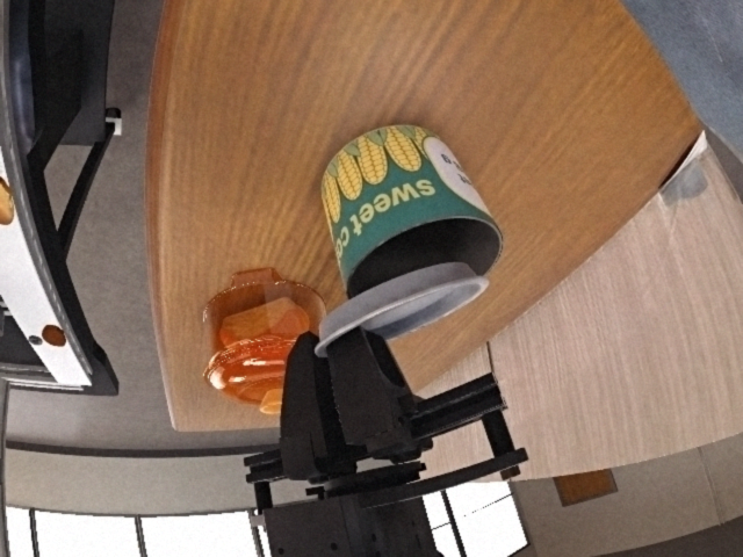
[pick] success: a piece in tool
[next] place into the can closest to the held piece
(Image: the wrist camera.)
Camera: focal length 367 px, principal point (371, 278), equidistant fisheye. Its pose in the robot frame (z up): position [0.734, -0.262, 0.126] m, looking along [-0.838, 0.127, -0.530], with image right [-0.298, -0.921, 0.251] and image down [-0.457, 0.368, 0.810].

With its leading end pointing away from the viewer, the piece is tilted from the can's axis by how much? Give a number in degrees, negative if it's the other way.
-15
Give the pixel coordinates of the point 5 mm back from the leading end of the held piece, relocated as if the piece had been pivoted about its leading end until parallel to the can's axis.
(399, 313)
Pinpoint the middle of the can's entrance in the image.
(427, 272)
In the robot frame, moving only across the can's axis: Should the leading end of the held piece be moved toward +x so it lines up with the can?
no
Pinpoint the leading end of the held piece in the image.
(395, 301)
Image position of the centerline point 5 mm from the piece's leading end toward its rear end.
(400, 313)
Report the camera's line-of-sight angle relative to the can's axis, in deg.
60
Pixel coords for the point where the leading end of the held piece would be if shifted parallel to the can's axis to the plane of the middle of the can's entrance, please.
(388, 279)
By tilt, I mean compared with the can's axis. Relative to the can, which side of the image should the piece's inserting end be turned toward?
Right
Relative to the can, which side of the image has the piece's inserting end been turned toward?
Left
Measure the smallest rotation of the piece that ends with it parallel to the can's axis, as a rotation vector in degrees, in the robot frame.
[-3, 15, 0]
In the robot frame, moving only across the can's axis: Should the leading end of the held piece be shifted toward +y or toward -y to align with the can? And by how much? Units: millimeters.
15 mm -y
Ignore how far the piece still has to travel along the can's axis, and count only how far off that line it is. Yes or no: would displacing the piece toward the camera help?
No
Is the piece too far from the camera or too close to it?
Too close to the camera, by 5 mm.
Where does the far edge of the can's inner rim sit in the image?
(436, 305)
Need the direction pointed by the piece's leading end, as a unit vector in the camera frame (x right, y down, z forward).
[-0.36, -0.88, 0.30]
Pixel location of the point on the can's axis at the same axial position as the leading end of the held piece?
(435, 293)
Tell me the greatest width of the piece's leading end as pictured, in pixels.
164
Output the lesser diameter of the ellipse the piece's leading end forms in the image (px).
37
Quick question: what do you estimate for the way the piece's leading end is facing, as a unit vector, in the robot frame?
[0.26, 0.05, -0.96]
